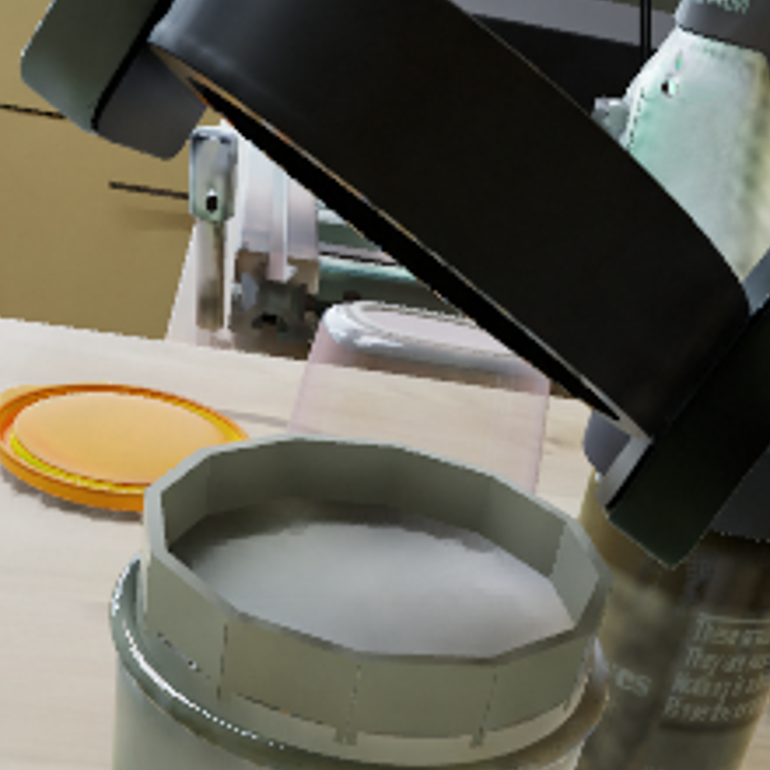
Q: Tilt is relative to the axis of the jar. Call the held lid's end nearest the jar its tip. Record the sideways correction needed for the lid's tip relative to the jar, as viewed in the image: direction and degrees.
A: Right, 26°

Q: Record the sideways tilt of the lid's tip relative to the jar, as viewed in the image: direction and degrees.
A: Left, 26°

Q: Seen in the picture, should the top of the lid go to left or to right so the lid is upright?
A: left

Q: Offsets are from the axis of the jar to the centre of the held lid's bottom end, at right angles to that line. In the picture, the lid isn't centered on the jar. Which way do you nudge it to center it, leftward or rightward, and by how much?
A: Rightward, 2 mm

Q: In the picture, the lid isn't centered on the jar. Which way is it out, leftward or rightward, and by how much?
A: Leftward, 2 mm

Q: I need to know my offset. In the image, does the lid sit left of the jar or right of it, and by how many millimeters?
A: Left of it, 2 mm

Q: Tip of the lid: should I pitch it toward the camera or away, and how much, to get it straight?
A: Away, 19°
